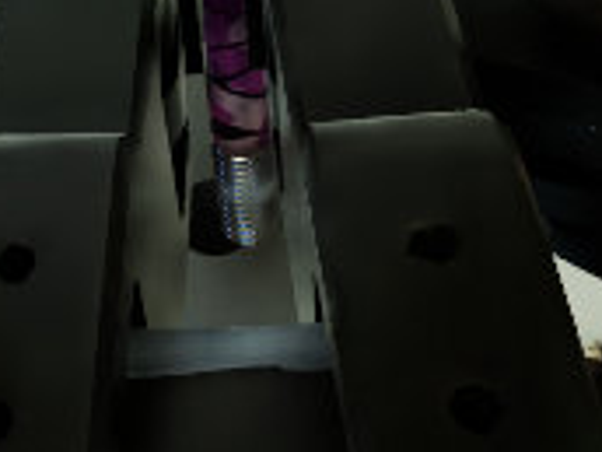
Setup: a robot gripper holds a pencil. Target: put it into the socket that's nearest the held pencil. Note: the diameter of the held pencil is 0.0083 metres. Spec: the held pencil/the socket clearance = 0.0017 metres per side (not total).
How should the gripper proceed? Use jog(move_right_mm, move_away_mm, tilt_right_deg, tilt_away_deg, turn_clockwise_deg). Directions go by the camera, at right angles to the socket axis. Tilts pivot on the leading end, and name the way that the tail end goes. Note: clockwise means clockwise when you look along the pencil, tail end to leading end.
jog(-4.7, 2.0, 0, -5, 0)
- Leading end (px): [251, 225]
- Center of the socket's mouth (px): [215, 216]
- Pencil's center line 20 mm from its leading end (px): [242, 125]
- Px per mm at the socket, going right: 7.4
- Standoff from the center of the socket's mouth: 0.4 mm
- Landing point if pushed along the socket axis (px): [251, 226]
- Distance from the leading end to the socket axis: 5.1 mm
